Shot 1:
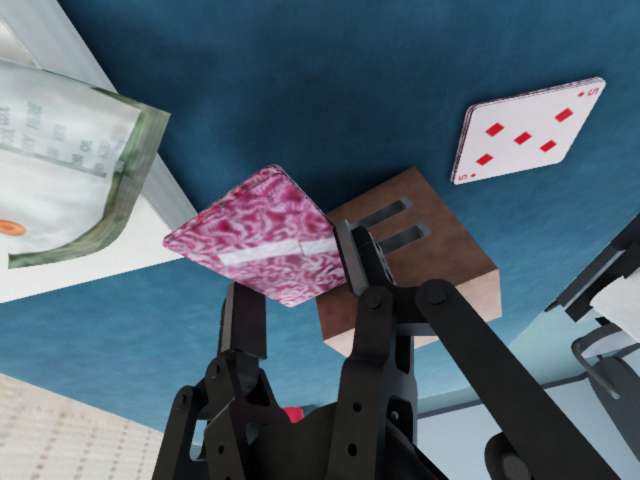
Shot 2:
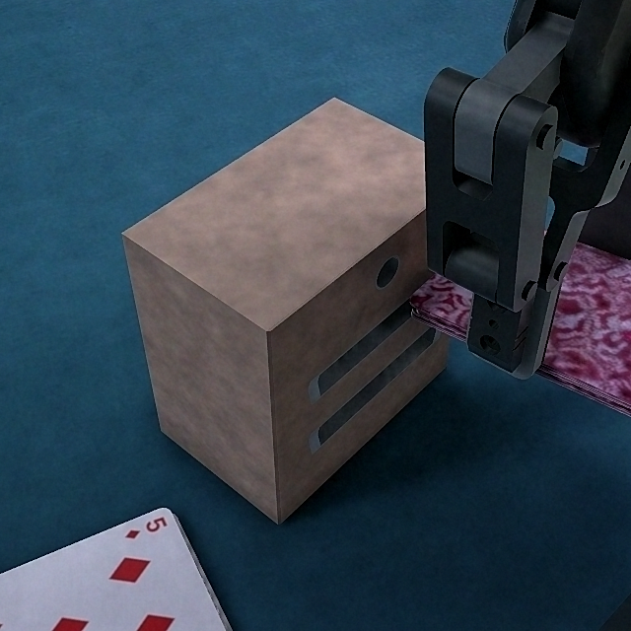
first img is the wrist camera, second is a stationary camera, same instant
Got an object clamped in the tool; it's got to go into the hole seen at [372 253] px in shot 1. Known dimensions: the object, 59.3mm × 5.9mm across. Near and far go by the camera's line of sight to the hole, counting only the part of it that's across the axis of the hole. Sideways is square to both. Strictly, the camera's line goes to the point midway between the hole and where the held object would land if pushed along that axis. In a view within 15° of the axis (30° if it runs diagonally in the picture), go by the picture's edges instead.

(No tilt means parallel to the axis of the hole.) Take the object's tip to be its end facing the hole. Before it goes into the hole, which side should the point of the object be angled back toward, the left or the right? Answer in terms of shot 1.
It should be angled back toward the left.

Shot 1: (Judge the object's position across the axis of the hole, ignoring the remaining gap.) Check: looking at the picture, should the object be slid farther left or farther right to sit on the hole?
Farther right

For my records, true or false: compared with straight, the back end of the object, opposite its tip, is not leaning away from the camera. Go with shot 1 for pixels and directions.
True

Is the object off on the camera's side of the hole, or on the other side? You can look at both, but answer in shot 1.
the camera's side
